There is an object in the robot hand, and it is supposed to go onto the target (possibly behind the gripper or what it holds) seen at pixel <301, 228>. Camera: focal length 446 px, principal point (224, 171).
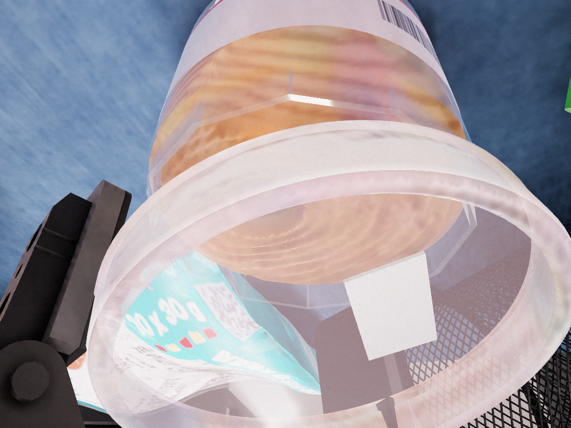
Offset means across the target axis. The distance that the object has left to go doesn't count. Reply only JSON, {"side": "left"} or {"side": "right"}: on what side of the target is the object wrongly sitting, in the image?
{"side": "right"}
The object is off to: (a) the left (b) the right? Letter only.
b
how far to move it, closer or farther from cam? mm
farther, 4 mm
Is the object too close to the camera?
Yes.
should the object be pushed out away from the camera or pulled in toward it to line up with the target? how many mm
pushed out away from the camera, 4 mm
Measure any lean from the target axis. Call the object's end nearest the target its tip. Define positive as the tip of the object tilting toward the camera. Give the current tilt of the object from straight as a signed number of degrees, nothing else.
-8
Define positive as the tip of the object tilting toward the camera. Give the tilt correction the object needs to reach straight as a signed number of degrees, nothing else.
8
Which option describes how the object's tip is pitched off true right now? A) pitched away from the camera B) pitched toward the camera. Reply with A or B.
A
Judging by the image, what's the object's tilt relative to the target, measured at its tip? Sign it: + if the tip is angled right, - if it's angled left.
-13°
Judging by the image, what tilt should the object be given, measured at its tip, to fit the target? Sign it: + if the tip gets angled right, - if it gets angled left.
13°
